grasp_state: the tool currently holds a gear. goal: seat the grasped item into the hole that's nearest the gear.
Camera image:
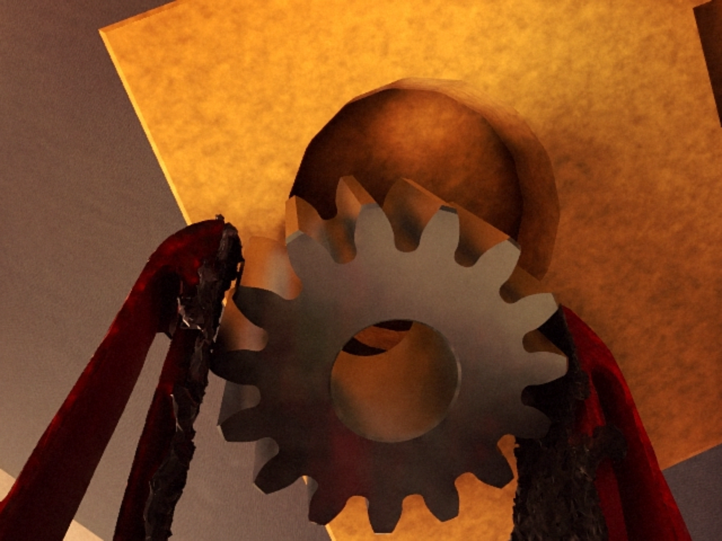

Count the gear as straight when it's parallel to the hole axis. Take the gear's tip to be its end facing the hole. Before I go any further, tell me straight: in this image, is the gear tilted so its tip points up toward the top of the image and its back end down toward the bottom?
Yes

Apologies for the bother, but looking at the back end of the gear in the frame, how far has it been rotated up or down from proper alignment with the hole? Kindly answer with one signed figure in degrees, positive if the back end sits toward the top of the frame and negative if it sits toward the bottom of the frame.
-6°

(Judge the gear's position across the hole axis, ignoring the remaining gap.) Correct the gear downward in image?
No

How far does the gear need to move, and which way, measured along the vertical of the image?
13.4 mm toward the top

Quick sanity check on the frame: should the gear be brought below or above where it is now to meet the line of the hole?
Above

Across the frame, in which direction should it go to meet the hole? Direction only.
right

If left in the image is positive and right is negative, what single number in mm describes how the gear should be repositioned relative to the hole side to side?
-10.4 mm
